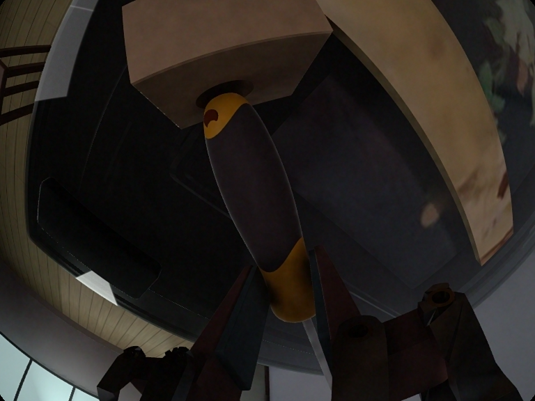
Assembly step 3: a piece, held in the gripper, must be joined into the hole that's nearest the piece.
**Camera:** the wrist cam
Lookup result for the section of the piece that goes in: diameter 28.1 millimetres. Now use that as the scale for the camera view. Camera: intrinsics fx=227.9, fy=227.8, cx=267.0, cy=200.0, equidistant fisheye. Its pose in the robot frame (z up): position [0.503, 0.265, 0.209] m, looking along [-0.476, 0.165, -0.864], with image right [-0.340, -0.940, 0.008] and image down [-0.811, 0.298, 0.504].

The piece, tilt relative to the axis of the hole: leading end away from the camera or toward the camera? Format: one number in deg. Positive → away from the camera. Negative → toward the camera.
1
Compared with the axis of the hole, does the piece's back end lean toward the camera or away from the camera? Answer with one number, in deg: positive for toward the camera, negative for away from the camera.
1
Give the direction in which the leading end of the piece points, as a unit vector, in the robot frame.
[0.92, 0.03, -0.38]
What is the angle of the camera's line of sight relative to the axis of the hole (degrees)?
68
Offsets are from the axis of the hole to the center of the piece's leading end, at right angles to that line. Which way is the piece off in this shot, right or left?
It's off to the left.
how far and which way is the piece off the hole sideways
2.0 mm left
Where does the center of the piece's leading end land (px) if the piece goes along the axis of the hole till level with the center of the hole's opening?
(220, 95)
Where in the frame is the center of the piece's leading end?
(221, 98)
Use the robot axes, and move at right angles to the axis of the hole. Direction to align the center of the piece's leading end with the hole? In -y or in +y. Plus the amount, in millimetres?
1.6 mm -y
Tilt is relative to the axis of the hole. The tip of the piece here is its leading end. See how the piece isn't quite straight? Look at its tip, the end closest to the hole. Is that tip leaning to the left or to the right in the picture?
Left
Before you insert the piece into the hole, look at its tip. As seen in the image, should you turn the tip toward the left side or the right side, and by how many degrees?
The right side, 2 degrees
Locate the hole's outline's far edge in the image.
(227, 104)
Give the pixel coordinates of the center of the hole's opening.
(225, 95)
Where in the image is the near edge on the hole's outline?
(221, 83)
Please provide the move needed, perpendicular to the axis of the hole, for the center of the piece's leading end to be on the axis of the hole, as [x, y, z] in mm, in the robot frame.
[-0.8, -1.6, -2.0]
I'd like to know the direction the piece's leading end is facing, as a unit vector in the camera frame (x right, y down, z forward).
[-0.35, -0.93, -0.11]
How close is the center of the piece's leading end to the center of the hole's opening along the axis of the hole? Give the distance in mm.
1.5 mm
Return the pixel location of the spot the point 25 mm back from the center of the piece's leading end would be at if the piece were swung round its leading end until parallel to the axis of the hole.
(237, 147)
